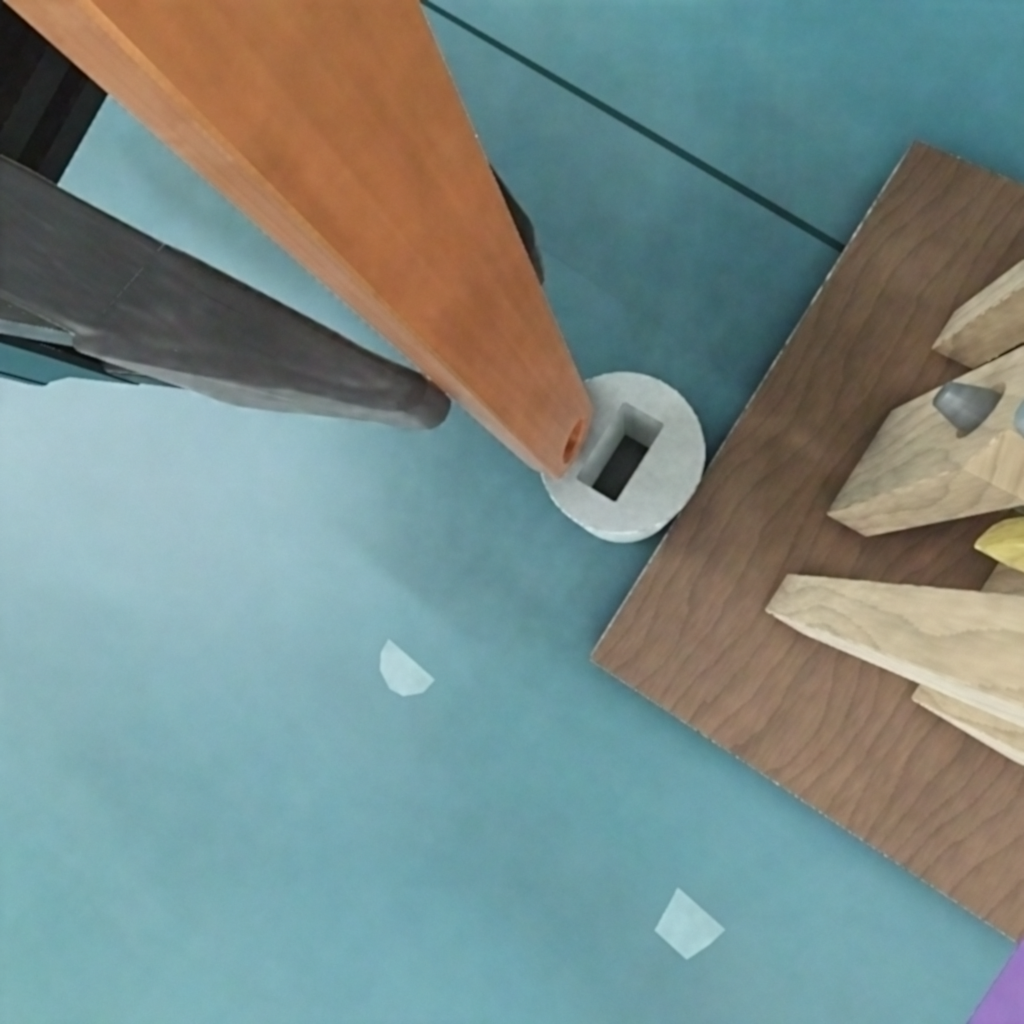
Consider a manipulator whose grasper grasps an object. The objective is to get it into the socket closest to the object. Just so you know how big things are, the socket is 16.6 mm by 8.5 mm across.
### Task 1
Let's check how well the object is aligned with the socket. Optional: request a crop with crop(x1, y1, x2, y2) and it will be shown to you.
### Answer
crop(370, 270, 680, 580)
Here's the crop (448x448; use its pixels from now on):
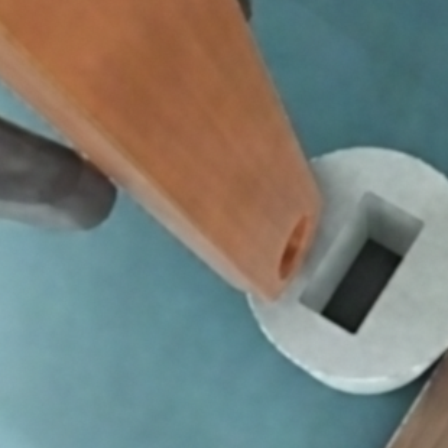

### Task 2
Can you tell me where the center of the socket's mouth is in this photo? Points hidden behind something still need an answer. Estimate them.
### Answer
(360, 262)

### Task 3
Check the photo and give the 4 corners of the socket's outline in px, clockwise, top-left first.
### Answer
(367, 189), (426, 223), (354, 336), (296, 301)

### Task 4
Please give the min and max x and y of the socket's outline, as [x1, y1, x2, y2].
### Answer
[296, 189, 426, 336]

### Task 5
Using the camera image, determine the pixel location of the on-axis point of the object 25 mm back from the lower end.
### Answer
(240, 192)

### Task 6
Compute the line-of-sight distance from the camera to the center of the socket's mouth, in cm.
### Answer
11.3 cm

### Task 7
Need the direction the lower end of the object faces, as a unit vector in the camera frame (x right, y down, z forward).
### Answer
[0.25, 0.13, 0.96]

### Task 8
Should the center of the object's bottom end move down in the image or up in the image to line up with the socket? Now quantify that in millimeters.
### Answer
1.8 mm down

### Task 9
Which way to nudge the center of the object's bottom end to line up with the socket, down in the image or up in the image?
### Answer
down

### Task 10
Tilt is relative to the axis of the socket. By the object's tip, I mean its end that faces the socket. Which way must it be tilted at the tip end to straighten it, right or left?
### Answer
left

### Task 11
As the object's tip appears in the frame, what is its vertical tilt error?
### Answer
Tip tilted down

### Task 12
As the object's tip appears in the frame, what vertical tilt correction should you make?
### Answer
Tip tilted up

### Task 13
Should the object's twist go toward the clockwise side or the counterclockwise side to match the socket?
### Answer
clockwise

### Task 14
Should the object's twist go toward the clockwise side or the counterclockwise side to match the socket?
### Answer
clockwise

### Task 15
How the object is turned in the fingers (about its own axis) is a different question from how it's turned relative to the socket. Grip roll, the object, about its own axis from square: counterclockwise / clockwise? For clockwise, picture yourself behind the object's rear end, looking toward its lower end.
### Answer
counterclockwise

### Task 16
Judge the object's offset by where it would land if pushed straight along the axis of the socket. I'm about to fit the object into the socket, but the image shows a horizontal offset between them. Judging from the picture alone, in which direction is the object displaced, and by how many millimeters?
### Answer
Left, 9.7 mm.

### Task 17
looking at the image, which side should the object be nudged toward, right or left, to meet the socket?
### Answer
right

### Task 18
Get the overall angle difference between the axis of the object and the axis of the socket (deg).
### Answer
5
